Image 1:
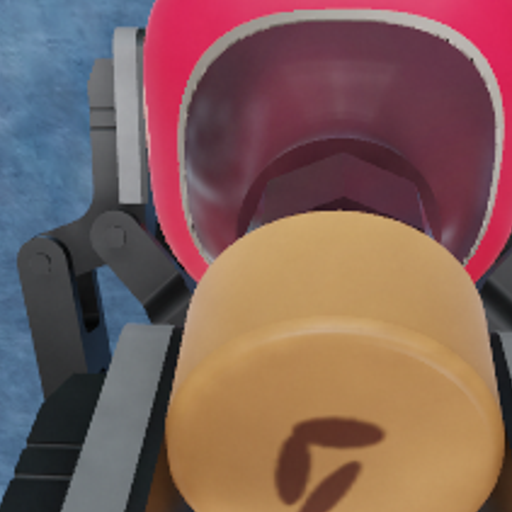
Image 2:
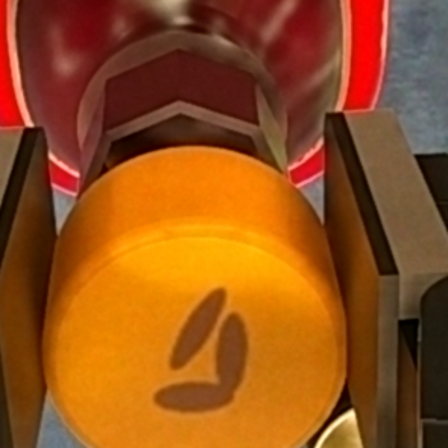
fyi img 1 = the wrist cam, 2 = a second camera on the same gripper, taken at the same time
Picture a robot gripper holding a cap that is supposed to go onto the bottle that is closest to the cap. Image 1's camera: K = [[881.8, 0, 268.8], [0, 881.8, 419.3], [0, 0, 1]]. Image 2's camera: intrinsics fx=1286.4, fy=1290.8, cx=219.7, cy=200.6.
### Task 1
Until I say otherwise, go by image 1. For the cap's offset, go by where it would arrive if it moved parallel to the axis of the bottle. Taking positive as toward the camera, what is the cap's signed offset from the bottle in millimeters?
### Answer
+2.1 mm
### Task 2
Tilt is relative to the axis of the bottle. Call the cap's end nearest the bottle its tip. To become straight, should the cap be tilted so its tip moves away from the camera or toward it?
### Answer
It should be tilted so its tip moves away from the camera.
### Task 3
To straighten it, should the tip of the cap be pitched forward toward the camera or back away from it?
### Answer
The tip should be pitched back away from the camera.
